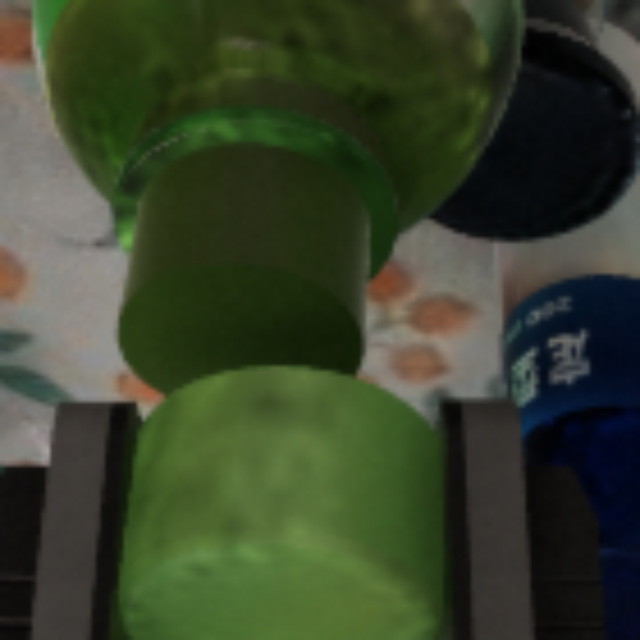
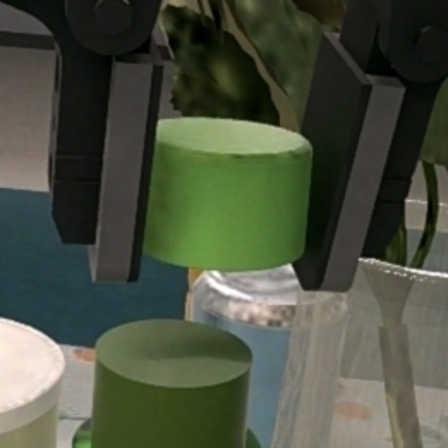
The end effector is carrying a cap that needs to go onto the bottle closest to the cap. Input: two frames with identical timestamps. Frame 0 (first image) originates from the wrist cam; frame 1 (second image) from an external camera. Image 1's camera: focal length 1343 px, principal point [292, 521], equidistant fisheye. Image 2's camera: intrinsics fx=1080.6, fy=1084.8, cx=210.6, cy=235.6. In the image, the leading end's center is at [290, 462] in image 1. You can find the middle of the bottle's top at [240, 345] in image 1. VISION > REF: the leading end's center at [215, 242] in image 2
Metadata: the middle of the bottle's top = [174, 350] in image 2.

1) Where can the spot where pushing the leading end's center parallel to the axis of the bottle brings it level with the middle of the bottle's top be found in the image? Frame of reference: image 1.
[301, 320]
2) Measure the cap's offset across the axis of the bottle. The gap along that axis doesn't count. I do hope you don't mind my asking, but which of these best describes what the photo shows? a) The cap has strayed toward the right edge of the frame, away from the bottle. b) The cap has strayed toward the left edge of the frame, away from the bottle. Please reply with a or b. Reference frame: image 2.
a
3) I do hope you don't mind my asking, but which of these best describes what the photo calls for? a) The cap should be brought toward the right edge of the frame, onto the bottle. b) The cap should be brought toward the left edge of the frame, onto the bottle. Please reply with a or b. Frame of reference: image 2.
b
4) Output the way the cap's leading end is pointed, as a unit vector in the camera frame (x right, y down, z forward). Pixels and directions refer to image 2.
[-0.07, 0.95, 0.30]
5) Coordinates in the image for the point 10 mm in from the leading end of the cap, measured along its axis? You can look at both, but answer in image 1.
[283, 553]
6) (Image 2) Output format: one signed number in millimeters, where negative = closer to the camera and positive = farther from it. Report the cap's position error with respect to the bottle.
5.7
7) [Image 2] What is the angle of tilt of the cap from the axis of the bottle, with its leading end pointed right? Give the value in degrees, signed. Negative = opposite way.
0
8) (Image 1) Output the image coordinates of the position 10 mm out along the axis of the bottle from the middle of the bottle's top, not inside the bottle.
[231, 423]
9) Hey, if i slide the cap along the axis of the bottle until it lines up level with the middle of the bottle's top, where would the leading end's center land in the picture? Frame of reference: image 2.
[207, 339]
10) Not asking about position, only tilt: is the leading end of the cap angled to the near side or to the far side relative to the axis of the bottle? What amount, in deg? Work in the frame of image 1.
1° to the far side
